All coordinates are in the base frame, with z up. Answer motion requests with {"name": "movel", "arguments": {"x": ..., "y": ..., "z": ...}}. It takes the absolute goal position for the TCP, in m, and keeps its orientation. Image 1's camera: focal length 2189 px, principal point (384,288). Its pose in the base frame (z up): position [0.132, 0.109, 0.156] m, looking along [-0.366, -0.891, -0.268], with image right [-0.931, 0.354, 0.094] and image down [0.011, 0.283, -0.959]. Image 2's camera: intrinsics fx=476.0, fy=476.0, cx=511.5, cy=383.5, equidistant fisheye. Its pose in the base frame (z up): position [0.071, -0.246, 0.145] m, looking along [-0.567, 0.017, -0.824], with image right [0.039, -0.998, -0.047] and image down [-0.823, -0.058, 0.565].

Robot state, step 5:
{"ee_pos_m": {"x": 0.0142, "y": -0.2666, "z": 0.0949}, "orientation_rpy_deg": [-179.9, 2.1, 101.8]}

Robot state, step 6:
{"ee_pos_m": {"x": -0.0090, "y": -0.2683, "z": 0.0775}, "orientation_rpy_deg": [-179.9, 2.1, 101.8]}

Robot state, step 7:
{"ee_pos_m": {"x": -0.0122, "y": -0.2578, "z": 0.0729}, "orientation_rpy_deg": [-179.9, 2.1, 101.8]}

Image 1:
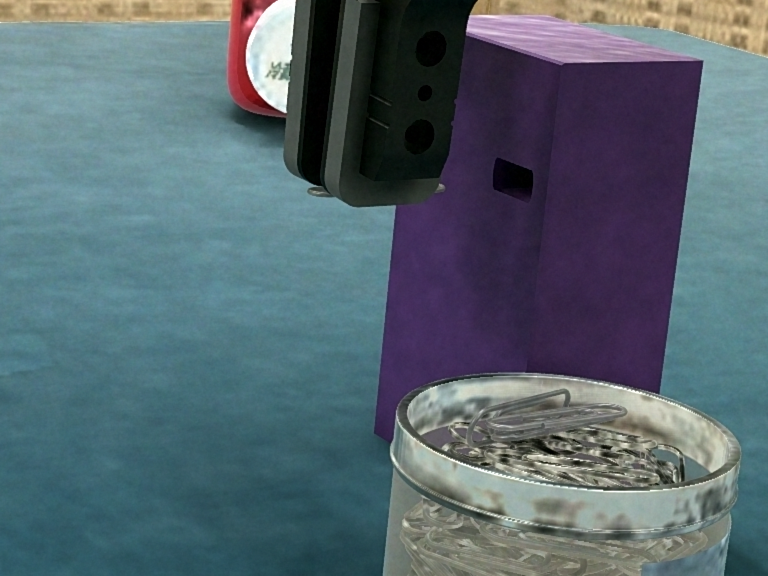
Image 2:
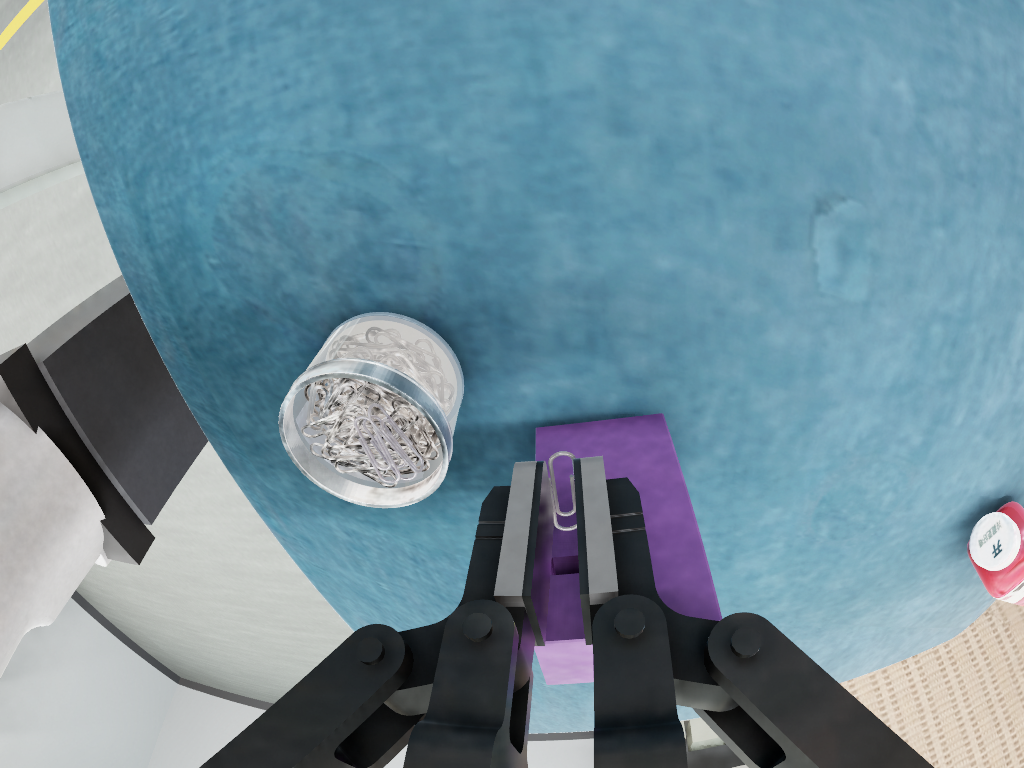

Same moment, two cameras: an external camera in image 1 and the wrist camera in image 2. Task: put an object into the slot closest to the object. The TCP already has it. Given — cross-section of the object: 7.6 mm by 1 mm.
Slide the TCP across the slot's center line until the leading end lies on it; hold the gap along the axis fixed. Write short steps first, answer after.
Now at {"x": -0.0122, "y": -0.2578, "z": 0.0729}
Move by {"x": -0.0001, "y": 0.0006, "z": 0.0007}
x: -0.0122 - 0.0001 = -0.0123
y: -0.2578 + 0.0006 = -0.2572
z: 0.0729 + 0.0007 = 0.0736
Answer: {"name": "movel", "arguments": {"x": -0.0123, "y": -0.2572, "z": 0.0736}}

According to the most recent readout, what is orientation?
[-179.9, 2.1, 101.8]

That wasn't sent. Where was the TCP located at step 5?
{"x": 0.0142, "y": -0.2666, "z": 0.0949}

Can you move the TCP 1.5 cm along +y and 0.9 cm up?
{"name": "movel", "arguments": {"x": -0.0122, "y": -0.2428, "z": 0.0819}}
